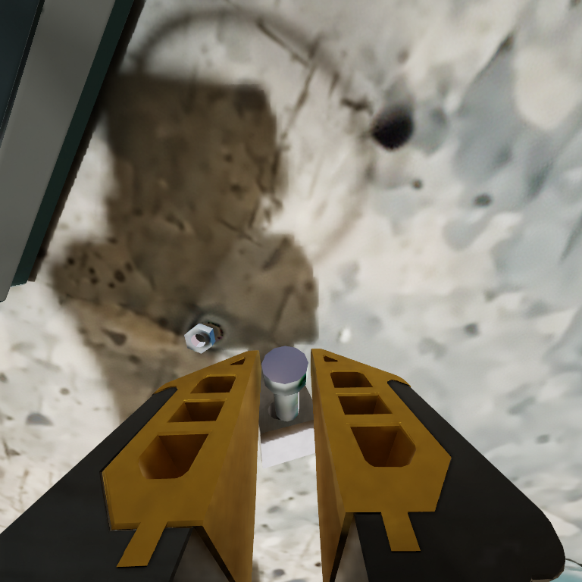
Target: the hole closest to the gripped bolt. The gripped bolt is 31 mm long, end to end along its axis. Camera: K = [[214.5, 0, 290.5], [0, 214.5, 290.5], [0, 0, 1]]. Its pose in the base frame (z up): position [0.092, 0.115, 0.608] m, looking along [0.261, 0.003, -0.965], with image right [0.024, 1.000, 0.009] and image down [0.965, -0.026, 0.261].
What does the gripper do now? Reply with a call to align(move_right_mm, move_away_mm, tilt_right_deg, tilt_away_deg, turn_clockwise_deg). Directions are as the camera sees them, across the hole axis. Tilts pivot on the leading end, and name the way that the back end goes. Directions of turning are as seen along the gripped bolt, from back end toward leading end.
align(-2.9, 5.6, 1, 16, 0)
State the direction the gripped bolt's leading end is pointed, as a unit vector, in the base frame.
[0.96, 0.00, -0.28]
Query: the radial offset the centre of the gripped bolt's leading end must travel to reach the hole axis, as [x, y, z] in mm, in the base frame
[0.0, -3.2, -5.5]
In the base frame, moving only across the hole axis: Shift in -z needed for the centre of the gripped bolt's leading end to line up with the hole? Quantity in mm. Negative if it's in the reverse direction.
5.5
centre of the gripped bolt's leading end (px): (287, 409)
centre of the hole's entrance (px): (280, 408)
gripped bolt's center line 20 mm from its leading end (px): (285, 381)
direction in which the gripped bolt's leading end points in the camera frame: [0.02, 0.85, 0.52]
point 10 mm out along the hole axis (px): (280, 391)
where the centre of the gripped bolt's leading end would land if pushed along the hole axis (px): (287, 418)
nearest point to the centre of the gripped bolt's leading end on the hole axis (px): (280, 400)
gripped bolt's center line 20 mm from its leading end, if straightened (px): (285, 371)
